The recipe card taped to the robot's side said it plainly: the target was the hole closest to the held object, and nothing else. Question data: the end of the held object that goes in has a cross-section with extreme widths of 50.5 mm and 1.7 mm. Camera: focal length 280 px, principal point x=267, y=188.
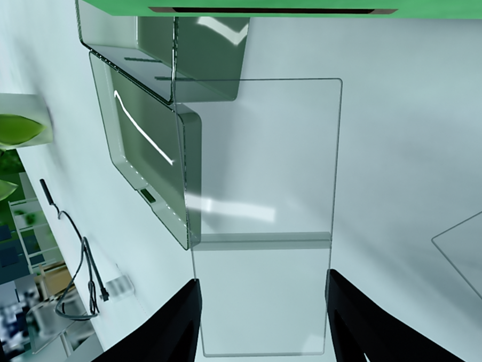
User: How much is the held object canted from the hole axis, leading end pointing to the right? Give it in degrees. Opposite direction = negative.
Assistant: -1
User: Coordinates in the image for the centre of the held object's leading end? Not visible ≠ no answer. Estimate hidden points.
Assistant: x=257, y=79
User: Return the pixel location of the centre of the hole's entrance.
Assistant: x=273, y=10
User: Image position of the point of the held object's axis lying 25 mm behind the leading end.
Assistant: x=259, y=161
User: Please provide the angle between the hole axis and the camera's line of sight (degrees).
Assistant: 76
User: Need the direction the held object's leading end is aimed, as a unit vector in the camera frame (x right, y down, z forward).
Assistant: [-0.01, -0.95, -0.32]
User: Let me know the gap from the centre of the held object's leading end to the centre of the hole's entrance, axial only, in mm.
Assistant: 17
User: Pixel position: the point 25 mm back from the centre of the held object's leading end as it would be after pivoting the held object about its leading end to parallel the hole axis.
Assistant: x=258, y=161
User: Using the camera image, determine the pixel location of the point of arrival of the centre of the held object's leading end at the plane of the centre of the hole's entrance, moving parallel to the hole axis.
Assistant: x=256, y=12
